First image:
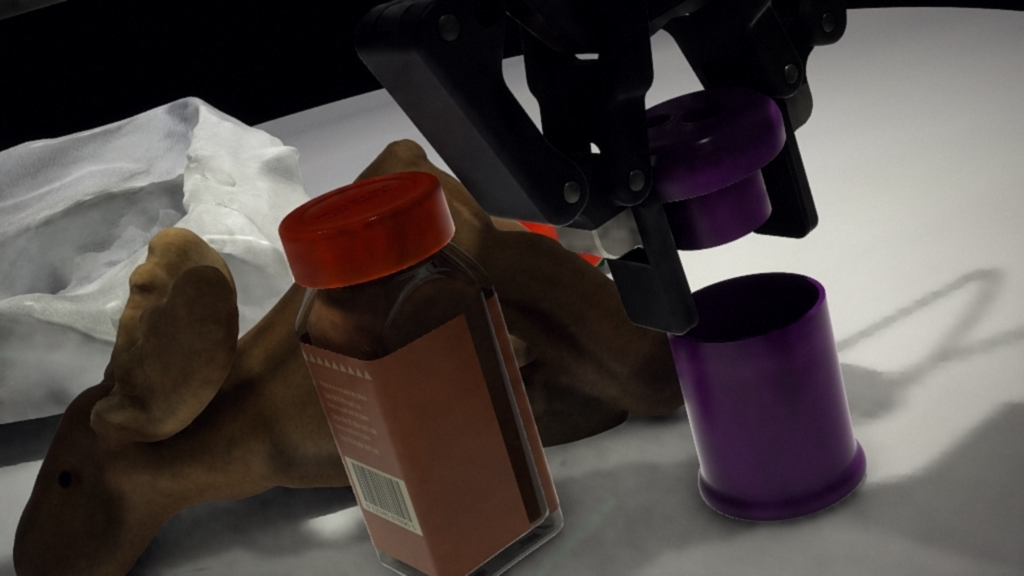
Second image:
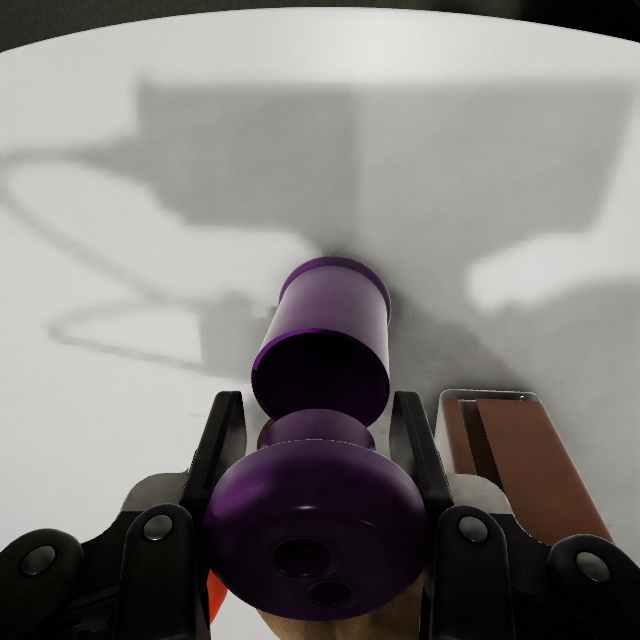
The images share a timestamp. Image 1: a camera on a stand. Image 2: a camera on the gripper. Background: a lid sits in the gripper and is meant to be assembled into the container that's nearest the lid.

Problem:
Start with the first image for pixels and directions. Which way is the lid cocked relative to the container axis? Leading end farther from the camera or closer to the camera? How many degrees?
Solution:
farther, 4°

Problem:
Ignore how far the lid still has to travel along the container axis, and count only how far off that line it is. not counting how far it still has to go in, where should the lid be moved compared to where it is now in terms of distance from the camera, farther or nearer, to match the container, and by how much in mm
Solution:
farther, 1.6 mm

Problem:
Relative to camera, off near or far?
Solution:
Near
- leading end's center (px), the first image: [715, 222]
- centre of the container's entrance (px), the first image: [743, 305]
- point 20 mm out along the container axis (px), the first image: [728, 236]
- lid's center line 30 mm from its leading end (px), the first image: [682, 116]
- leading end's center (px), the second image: [318, 452]
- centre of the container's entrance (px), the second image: [319, 388]
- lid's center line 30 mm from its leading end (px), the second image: [315, 574]
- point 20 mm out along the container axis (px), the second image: [310, 436]
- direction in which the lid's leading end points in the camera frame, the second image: [0.02, -0.49, 0.87]
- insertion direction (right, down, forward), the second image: [0.12, -0.49, 0.86]
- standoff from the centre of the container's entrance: 25.0 mm
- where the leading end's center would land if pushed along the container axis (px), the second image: [328, 389]
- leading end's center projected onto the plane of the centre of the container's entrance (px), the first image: [735, 309]
